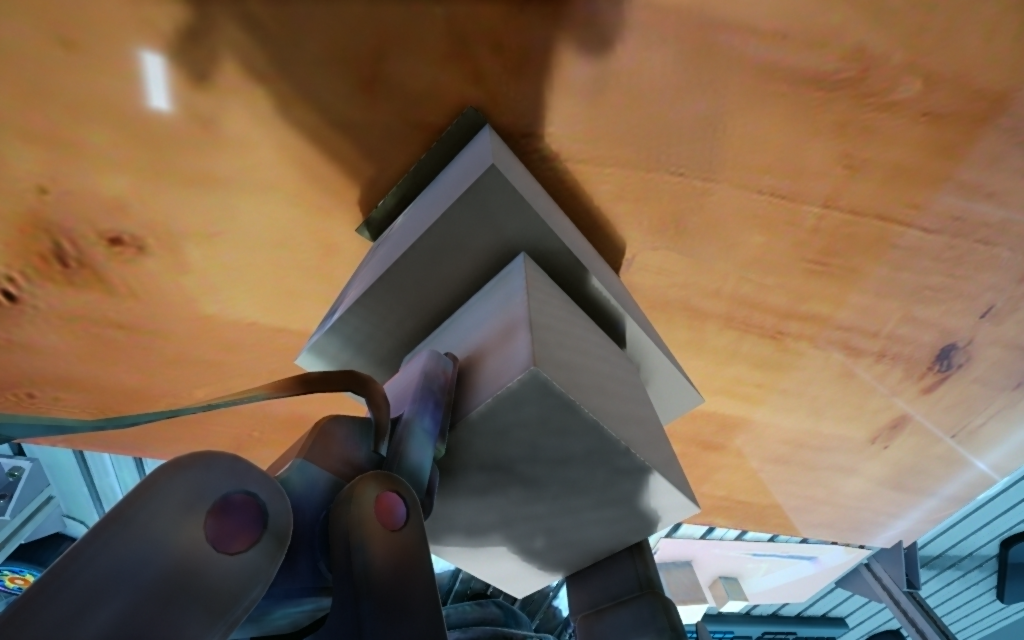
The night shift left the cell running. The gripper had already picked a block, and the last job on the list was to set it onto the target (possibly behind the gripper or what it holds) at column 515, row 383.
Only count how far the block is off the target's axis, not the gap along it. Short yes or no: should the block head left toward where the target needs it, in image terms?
Yes
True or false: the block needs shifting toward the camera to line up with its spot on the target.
False
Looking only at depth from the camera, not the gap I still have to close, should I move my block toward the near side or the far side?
Toward the far side.
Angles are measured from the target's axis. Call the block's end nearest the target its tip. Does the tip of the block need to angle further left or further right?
Further left
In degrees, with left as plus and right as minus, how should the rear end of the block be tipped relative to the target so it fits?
-3.1°
